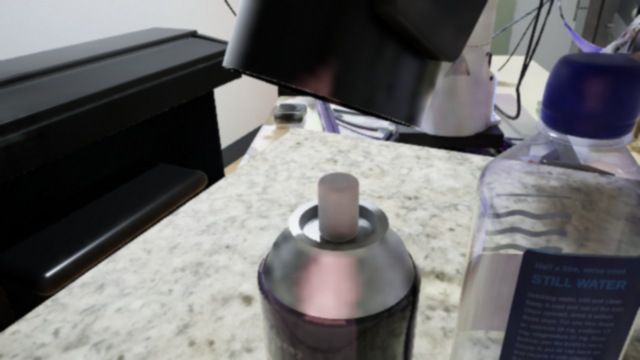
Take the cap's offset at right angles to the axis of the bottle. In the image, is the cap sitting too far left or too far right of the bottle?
Left
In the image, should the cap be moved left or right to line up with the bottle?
Right
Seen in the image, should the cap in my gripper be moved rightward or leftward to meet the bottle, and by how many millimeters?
Rightward, 4 mm
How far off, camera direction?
3 mm too close to the camera.
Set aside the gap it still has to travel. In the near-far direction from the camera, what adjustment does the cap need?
Move it farther from the camera.
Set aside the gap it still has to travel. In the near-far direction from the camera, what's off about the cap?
It's too near the camera.
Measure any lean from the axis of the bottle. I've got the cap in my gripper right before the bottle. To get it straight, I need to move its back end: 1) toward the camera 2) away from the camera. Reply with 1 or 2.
1
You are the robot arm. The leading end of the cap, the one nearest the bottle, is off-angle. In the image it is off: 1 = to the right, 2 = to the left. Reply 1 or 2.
2
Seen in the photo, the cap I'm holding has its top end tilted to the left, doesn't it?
No
